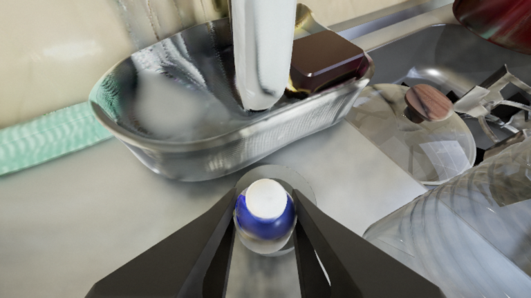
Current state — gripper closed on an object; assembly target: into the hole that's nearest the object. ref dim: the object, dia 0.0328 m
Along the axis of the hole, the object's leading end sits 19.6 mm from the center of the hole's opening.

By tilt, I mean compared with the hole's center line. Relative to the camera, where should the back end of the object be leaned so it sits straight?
Toward the camera

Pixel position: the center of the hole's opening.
(273, 202)

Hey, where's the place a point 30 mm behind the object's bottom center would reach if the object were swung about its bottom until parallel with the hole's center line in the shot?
(266, 205)

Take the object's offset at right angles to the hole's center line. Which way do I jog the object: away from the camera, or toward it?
away

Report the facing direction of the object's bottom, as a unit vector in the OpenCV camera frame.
[-0.05, 0.62, 0.78]

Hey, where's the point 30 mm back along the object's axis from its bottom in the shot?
(267, 200)

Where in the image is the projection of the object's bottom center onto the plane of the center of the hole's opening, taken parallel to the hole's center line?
(263, 229)

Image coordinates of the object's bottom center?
(264, 222)
